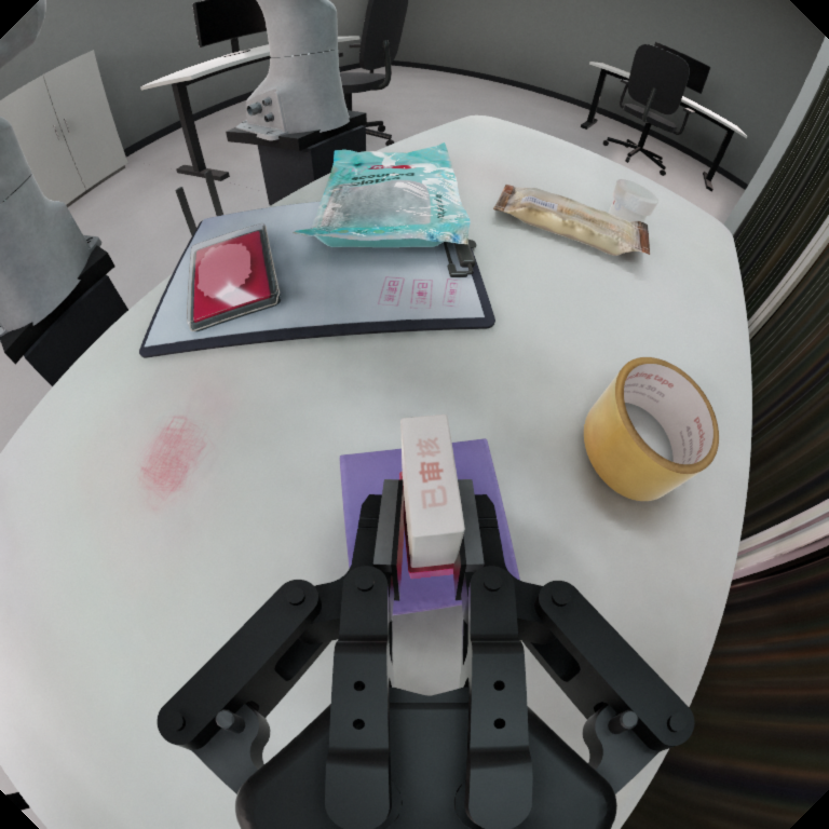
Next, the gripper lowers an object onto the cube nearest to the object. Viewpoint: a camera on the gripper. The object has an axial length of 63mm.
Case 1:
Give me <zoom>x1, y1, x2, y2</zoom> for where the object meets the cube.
<zoom>340, 340, 680, 680</zoom>
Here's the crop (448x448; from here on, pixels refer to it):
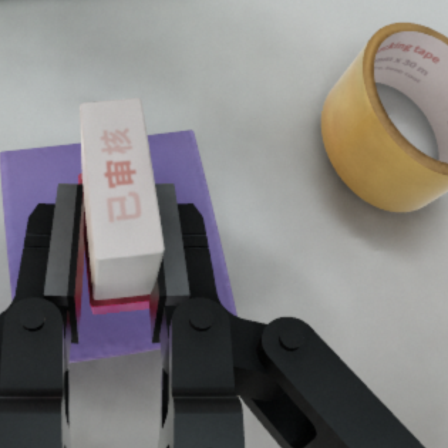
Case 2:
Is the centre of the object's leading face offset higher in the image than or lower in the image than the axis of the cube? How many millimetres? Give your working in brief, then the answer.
Leading end at [115, 251], cube at [115, 240]
Gap along the axis ≈ 3.2 mm
Pushed straight on, it lands at [114, 253]
Its miss has a component of 12.5 px toward the bottom of the picture
Scale that way ≈ 3.13 px/mm
Offset = 12.5 / 3.13 = 4.0 mm
=> 4.0 mm lower
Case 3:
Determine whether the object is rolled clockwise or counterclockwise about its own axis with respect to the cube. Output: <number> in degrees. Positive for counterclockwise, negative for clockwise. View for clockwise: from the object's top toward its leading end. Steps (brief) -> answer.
Across its leading end, its midline runs from [86, 253] to [144, 247]
Matched to the cube, that would run from [86, 255] to [144, 246]
So it's rolled about 3° clockwise
=> -3
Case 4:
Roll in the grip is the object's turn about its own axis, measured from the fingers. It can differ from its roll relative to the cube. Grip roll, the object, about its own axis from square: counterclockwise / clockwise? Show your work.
Across its leading end, its midline runs from [86, 253] to [144, 247]
Square in the fingers, that would run from [86, 250] to [144, 250]
So it's rolled about 6° counterclockwise
=> Counterclockwise
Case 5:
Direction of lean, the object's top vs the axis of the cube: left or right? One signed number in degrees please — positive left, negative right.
4
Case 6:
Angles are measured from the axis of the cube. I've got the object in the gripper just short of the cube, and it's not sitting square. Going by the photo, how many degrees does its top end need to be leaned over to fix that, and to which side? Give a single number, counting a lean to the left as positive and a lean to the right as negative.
-4°
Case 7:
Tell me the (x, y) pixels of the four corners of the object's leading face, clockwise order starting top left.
[81, 196], [136, 190], [152, 308], [92, 315]
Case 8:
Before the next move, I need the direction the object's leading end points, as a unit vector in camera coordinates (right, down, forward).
[0.02, 0.51, 0.86]
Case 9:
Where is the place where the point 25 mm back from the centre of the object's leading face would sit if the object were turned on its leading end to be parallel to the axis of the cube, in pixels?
[123, 229]
